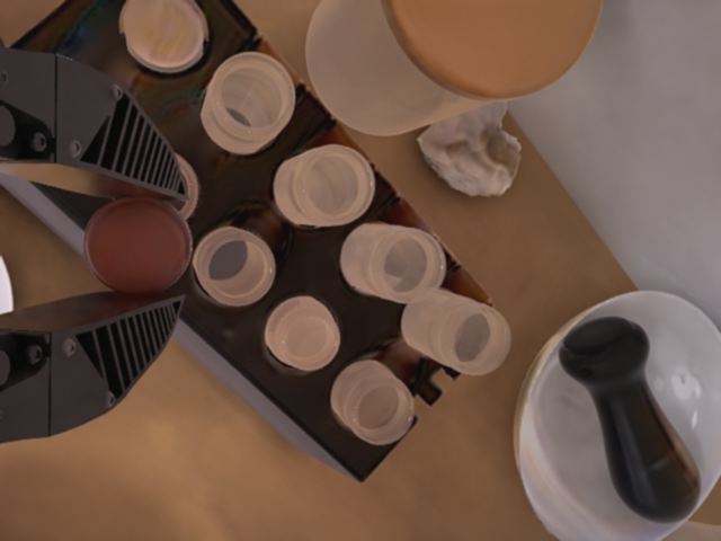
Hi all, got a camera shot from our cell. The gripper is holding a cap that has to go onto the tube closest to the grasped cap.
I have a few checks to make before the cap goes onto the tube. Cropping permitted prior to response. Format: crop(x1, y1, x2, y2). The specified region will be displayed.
crop(0, 40, 330, 370)
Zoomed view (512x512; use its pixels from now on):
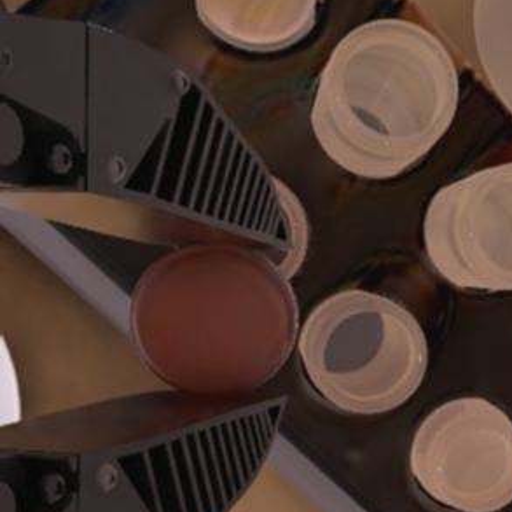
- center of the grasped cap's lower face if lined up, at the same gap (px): (239, 229)
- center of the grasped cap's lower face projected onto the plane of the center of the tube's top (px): (221, 315)
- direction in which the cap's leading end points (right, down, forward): [-0.29, -0.08, 0.95]
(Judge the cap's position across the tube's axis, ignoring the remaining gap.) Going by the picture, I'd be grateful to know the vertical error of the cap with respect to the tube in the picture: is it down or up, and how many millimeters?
Down, 17.8 mm
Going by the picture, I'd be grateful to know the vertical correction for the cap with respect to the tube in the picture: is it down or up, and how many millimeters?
Up, 17.8 mm
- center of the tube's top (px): (240, 230)
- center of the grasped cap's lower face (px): (219, 317)
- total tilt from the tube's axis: 1 deg
